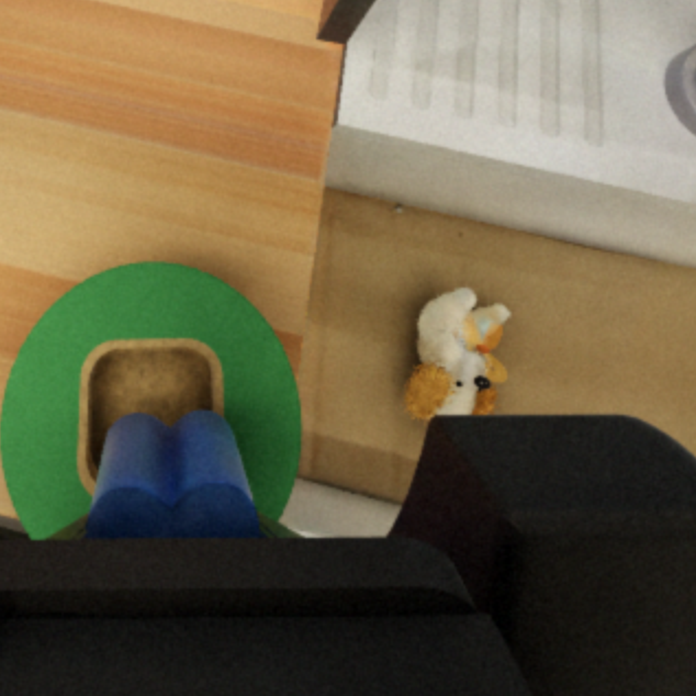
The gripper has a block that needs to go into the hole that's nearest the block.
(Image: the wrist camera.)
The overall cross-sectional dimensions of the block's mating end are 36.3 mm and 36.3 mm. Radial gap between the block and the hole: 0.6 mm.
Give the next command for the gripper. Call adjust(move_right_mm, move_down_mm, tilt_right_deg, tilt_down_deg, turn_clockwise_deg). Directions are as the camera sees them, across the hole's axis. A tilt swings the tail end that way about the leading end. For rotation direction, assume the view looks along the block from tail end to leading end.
adjust(-5.5, -14.9, 0, -10, 1)

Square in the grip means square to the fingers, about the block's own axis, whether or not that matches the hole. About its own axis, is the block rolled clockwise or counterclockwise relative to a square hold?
counterclockwise
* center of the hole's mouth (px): (151, 417)
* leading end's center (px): (170, 480)
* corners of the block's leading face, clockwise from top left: (104, 412), (233, 408), (239, 551), (105, 556)

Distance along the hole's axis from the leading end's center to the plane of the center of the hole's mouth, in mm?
Hard to tell from nearly end-on: probably 0 to 11 mm. A look from the side would settle it.
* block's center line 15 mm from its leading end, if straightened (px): (172, 500)
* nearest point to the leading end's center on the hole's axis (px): (151, 420)
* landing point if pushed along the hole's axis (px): (170, 476)
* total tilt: 9.6°
